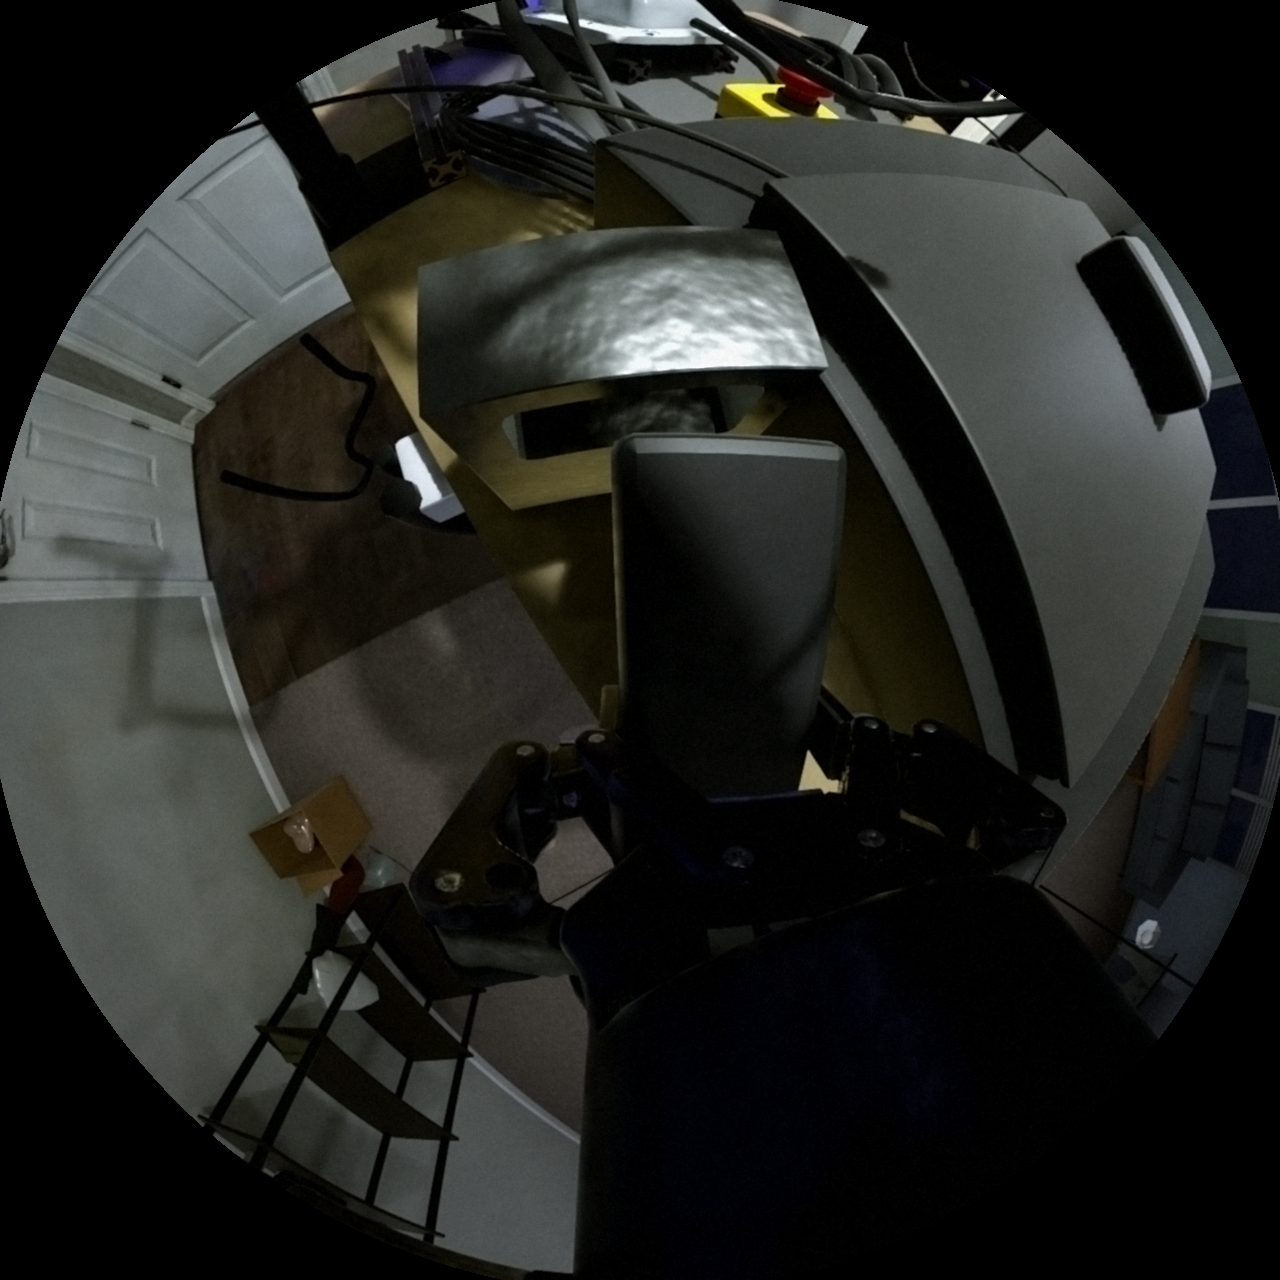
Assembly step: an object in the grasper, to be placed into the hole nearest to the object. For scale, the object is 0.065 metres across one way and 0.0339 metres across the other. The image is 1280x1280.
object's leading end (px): (725, 435)
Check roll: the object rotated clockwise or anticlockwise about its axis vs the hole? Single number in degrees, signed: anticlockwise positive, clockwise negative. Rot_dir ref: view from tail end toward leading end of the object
+0.9
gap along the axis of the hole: 8.2 mm
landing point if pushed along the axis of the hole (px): (720, 410)
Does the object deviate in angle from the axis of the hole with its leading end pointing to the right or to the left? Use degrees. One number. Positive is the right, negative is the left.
+11.0
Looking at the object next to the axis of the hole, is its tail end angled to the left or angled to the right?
left
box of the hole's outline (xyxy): [496, 384, 771, 462]
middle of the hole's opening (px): (633, 422)
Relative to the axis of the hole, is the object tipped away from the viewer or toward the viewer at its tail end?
away
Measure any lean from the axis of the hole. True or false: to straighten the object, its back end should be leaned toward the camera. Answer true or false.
true
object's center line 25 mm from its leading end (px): (724, 519)
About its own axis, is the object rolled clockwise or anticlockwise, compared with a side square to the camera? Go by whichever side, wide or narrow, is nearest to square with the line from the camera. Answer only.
clockwise
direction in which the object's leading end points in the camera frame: [-0.02, -0.91, -0.41]
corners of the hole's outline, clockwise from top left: (496, 417), (771, 384), (730, 433), (522, 462)
